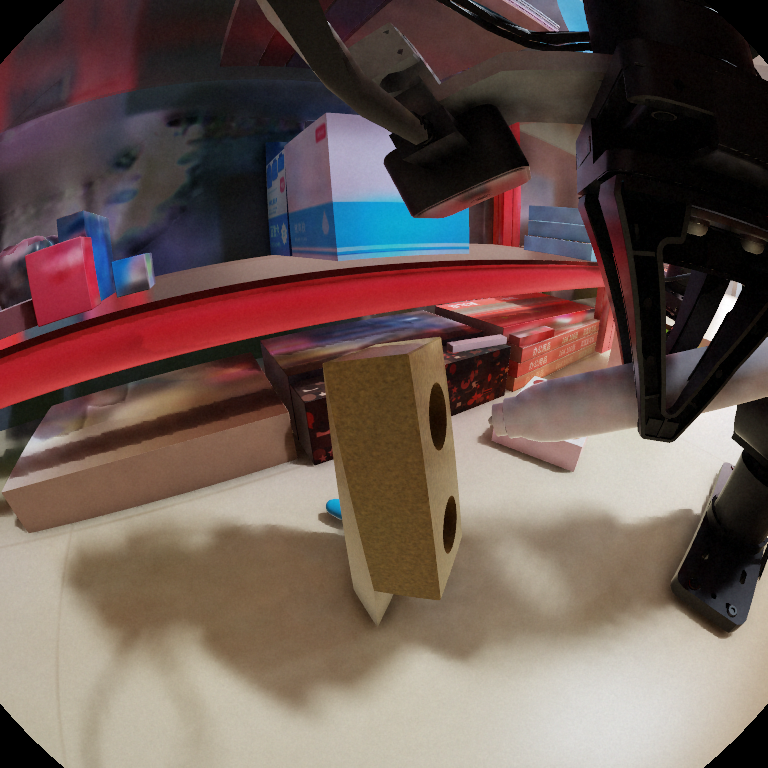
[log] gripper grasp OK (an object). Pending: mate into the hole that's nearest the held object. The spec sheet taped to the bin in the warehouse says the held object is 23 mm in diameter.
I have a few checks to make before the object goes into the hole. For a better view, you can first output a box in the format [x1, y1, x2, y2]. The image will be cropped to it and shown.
[370, 260, 720, 610]
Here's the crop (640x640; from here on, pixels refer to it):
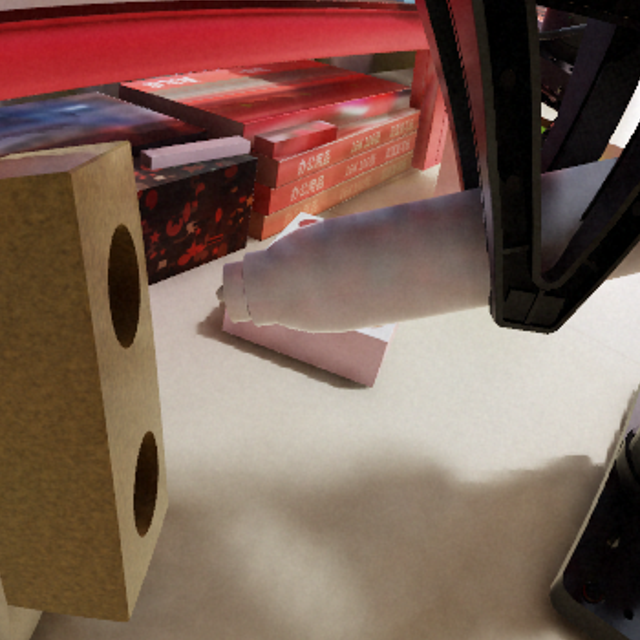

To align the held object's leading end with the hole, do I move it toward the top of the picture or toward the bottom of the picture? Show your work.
Leading end at (216, 295), hole at (125, 286)
Gap along the axis ≈ 19.8 mm
Pushed straight in, it lands at (127, 299)
Its miss has a component of 13.0 px toward the bottom of the picture
Scale that way ≈ 4.54 px/mm
Offset = 13.0 / 4.54 = 2.9 mm
So: up

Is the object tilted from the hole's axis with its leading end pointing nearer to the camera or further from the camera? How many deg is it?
further, 8°

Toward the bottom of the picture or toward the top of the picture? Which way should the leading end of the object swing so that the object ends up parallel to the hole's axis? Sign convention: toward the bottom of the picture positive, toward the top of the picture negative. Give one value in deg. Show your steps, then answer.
Leading end at (216, 295)
50 mm back along its center line: (449, 253)
If it were straight, that would be at (445, 280)
The difference has a component of 25.5 px toward the top of the picture
At about 4.99 px/mm, that's 25.5 / 4.99 = 5.1 mm
Its rear end leans asin(5.1 / 50) = 6° that way, so its leading end points toward the bottom of the picture
So: -6

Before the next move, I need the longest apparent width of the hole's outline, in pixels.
124 px

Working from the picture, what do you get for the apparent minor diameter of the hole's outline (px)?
32 px

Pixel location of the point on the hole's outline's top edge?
(123, 223)

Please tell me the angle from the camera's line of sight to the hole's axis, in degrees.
75°

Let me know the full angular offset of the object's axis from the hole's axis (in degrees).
10°
